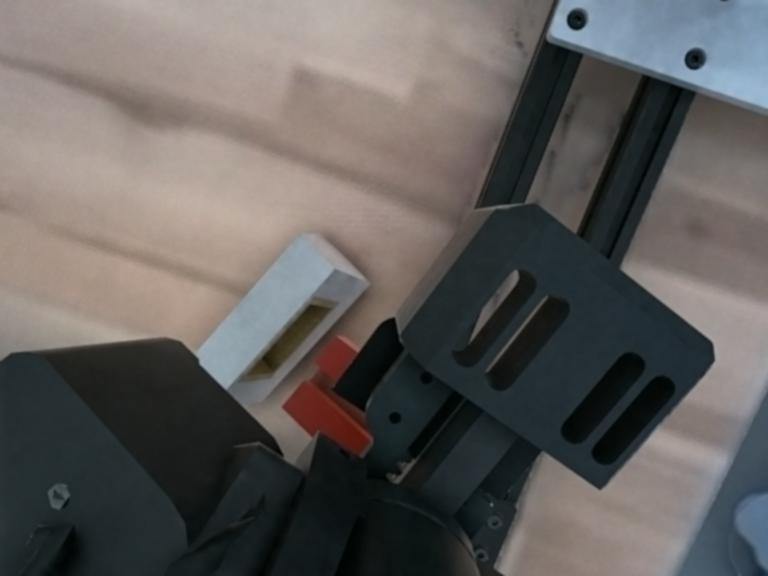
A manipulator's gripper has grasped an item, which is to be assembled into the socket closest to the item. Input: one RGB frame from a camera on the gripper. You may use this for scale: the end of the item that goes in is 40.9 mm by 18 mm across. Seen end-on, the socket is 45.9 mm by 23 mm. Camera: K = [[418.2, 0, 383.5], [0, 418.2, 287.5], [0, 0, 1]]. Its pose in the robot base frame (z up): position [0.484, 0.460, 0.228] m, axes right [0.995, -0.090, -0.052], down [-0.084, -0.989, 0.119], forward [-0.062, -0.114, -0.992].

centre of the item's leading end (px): (313, 369)
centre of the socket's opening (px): (290, 340)
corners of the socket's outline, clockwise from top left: (310, 303), (332, 308), (273, 373), (245, 375)
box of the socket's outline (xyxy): [245, 303, 332, 375]
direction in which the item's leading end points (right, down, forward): [-0.77, -0.60, 0.23]
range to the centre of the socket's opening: 20.7 cm
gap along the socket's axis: 18.4 mm
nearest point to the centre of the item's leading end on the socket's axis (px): (314, 369)
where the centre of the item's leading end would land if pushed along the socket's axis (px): (290, 341)
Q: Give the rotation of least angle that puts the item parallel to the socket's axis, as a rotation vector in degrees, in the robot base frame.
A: [-3, -6, -6]
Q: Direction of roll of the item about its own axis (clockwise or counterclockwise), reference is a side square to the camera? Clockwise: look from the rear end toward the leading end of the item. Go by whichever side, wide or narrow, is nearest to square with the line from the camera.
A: counterclockwise
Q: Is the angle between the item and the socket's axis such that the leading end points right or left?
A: left
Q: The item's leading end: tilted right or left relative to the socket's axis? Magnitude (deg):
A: left, 8.4°
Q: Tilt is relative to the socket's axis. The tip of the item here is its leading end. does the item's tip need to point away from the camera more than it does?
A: yes
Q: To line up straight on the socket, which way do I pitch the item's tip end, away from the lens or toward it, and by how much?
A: Away from the lens, 3.0°
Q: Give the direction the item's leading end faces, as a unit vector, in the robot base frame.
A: [-0.73, 0.63, -0.26]
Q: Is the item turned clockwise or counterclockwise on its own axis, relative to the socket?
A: clockwise
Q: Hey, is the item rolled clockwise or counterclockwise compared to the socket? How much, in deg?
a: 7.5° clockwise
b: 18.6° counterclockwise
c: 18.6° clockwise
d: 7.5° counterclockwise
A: a
